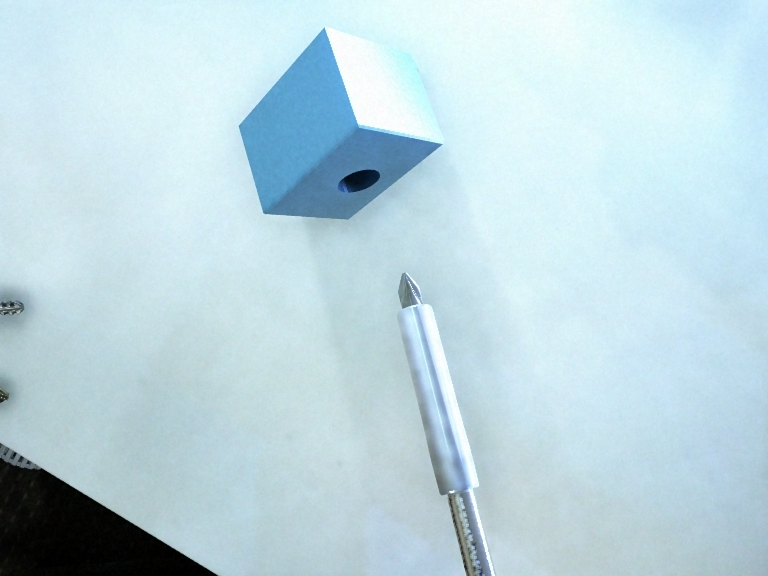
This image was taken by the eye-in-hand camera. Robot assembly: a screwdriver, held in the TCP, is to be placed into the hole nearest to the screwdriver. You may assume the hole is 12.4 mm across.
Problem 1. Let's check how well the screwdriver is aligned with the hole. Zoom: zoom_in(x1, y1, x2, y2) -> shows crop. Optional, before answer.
zoom_in(240, 60, 550, 370)
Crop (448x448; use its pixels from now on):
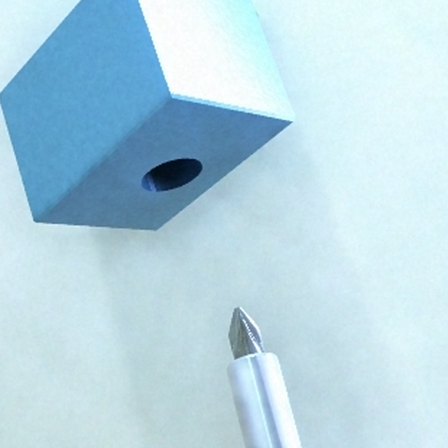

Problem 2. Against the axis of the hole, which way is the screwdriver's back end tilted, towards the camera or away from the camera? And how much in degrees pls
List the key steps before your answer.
If it were straight, the screwdriver would be seen about 73° from end-on
It's seen about 71° from end-on
Its back end leans 73 - 71 = 2° towards the camera, so its leading end points away from the camera
Final answer: 2° towards

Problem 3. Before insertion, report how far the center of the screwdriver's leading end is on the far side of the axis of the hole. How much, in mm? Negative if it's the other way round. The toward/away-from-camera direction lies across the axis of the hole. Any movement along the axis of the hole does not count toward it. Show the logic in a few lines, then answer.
Leading end at [237, 307], hole at [171, 175]
Gap along the axis ≈ 27.5 mm
Pushed straight in, it lands at [195, 183]
Its miss has a component of 15.2 px away from the camera
Scale that way ≈ 2.16 px/mm
Offset = 15.2 / 2.16 = 7.0 mm
Final answer: 7.0

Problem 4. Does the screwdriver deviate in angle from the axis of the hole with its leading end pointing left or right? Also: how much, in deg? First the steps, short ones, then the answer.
Leading end at [237, 307]
20 mm back along its center line: [262, 406]
If it were straight, that would be at [270, 404]
The difference has a component of 7.9 px left
At about 5.36 px/mm, that's 7.9 / 5.36 = 1.5 mm
Its back end leans asin(1.5 / 20) = 4° that way, so its leading end points right
Final answer: 4° right
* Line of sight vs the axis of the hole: 65°
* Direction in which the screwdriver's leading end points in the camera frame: [-0.22, -0.92, 0.31]
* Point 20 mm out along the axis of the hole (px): [202, 267]
